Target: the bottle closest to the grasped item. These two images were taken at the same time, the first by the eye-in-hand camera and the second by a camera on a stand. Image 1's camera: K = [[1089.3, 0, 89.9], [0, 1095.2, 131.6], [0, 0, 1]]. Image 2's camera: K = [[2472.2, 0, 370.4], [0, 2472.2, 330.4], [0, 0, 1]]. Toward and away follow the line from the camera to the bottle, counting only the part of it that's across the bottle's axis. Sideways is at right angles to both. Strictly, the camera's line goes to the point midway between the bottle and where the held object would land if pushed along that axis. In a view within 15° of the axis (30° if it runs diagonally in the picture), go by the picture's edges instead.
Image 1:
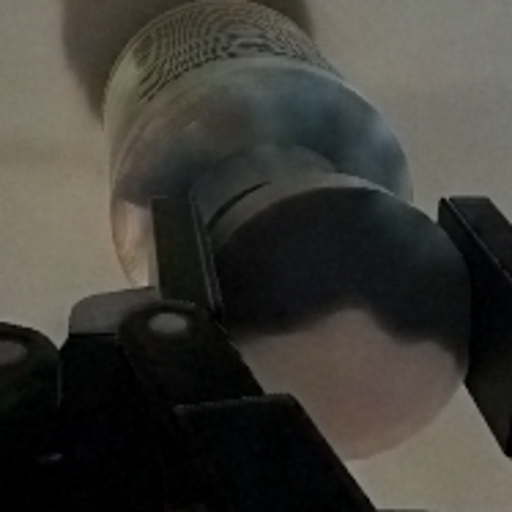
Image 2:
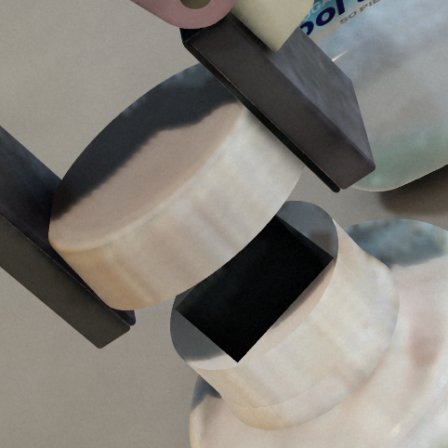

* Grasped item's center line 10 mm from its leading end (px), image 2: [160, 163]
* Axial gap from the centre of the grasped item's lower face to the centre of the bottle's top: 15 mm
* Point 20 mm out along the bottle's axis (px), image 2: [173, 205]
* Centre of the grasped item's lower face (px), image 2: [202, 210]
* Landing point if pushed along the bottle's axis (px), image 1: [298, 259]
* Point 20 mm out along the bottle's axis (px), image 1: [311, 326]
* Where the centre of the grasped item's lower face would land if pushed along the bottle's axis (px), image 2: [262, 270]

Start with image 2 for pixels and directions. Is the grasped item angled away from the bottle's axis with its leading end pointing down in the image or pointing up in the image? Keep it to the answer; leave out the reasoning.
Down

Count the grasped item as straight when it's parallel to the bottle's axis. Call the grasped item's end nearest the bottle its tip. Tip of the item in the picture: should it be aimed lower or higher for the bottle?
higher

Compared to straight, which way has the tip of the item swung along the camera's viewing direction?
Toward the camera
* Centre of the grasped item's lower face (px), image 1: [319, 302]
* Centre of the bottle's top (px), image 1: [285, 267]
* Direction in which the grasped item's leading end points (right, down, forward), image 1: [0.01, -0.11, 0.99]
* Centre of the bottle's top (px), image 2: [252, 283]

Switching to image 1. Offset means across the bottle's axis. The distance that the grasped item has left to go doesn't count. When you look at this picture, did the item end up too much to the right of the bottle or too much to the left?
right

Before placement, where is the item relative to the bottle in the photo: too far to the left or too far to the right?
It's too far to the right.

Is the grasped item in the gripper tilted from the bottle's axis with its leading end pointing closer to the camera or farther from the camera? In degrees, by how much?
Farther, 11°
